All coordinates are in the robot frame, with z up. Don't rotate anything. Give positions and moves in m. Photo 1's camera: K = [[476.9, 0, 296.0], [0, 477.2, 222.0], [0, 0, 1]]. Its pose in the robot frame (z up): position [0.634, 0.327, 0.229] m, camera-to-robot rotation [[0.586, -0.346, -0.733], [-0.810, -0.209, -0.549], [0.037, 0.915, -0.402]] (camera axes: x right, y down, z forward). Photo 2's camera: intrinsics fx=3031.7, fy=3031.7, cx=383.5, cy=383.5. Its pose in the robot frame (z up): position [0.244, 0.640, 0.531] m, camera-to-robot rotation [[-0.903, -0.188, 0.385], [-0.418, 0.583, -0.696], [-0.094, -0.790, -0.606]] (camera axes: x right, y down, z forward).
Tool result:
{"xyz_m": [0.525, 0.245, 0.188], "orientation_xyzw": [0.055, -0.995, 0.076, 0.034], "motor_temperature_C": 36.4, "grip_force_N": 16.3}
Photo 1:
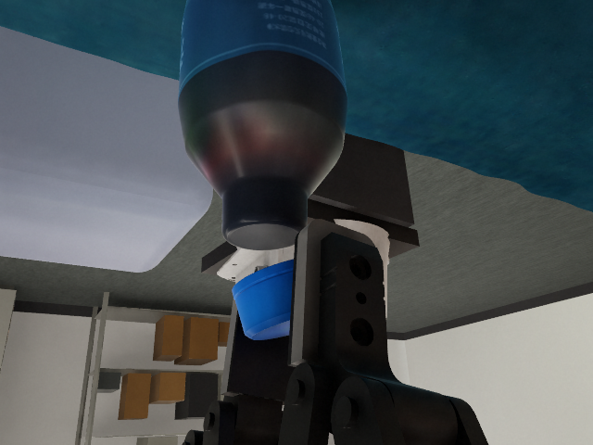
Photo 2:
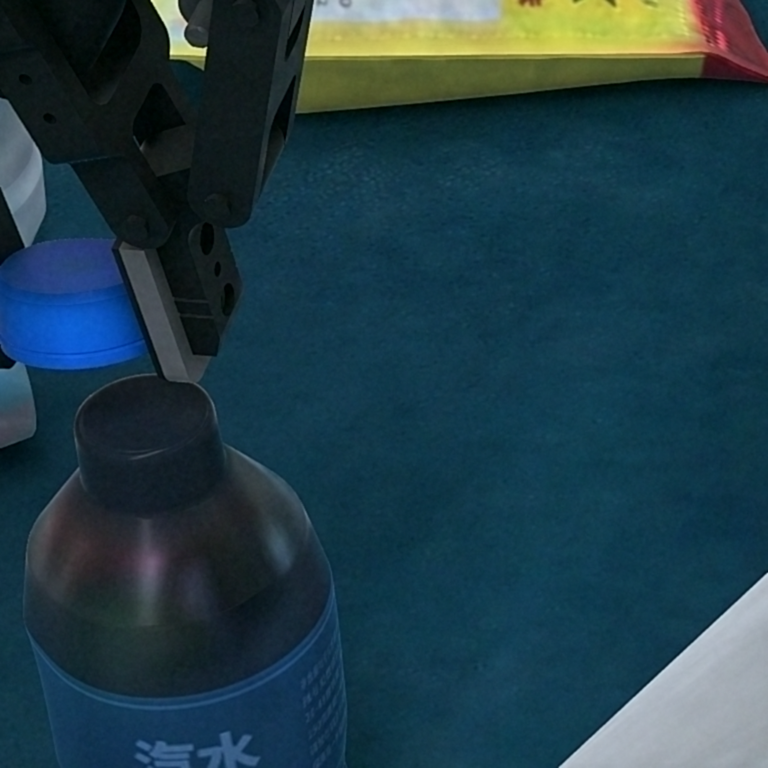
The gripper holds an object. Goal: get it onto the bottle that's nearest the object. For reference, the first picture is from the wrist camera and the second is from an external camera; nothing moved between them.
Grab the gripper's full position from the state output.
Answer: [0.525, 0.245, 0.188]
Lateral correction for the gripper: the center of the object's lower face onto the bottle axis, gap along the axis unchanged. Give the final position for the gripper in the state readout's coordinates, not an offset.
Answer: [0.515, 0.247, 0.188]
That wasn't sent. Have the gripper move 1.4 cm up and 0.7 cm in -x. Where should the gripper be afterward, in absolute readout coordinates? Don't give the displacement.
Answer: [0.518, 0.245, 0.202]
